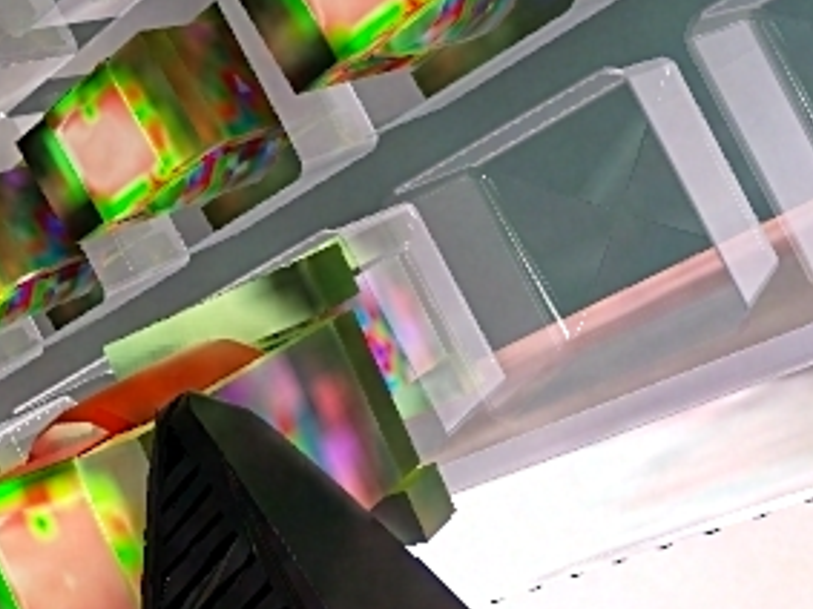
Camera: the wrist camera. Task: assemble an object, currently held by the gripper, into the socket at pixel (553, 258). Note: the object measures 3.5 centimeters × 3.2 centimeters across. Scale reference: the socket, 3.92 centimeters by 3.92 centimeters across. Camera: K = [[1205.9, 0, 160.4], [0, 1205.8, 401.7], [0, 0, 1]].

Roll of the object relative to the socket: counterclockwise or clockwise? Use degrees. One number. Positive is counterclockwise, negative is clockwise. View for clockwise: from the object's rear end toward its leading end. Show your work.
Across its leading end, its midline runs from x=259, y=293 to x=356, y=510
Matched to the socket, that would run from x=251, y=297 to x=364, y=507
So it's rolled about 5° clockwise
Answer: -5

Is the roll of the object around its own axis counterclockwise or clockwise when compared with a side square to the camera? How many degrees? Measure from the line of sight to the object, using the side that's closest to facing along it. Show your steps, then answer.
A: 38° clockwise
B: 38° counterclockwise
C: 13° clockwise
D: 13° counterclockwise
Across its leading end, its midline runs from x=259, y=293 to x=356, y=510
Square to the camera, that would run from x=239, y=305 to x=377, y=501
So it's rolled about 13° clockwise
Answer: C

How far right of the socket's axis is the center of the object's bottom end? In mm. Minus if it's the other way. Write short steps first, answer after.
Leading end at x=308, y=402, socket at x=553, y=258
Gap along the axis ≈ 40.5 mm
Pushed straight in, it lands at x=431, y=320
Its miss has a component of 114.6 px left
Scale that way ≈ 6.59 px/mm
Offset = 114.6 / 6.59 = 17.4 mm
Answer: -17.4

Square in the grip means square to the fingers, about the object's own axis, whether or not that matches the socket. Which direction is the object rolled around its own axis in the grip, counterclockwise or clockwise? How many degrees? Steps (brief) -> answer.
Across its leading end, its midline runs from x=259, y=293 to x=356, y=510
Square in the fingers, that would run from x=249, y=298 to x=367, y=506
So it's rolled about 7° clockwise
Answer: Clockwise, 7°

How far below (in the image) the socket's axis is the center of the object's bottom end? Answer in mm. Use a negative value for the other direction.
12.6

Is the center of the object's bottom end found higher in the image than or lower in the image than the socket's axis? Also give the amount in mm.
Lower, 12.6 mm

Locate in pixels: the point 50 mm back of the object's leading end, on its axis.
x=73, y=564

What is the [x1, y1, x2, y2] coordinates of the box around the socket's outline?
[375, 58, 759, 430]

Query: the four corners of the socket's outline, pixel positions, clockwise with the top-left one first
x=375, y=199, x=617, y=58, x=759, y=327, x=497, y=430

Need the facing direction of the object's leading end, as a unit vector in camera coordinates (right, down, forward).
[0.55, -0.31, 0.77]

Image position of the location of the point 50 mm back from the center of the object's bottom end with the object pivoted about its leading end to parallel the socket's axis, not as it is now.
x=67, y=564

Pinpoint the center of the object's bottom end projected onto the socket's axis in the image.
x=444, y=335

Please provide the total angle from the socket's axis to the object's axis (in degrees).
1°
